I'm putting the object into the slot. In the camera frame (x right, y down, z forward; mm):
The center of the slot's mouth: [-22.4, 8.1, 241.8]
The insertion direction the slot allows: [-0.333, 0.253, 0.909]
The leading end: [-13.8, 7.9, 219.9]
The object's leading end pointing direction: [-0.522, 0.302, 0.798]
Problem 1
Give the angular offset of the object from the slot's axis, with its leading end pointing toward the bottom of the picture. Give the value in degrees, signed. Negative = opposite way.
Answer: +4
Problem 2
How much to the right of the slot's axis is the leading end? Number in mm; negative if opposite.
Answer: +1.0
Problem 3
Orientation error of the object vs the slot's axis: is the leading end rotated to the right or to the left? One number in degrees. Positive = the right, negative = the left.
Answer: -12
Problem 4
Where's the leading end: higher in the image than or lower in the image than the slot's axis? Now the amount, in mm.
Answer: 5.7 mm lower
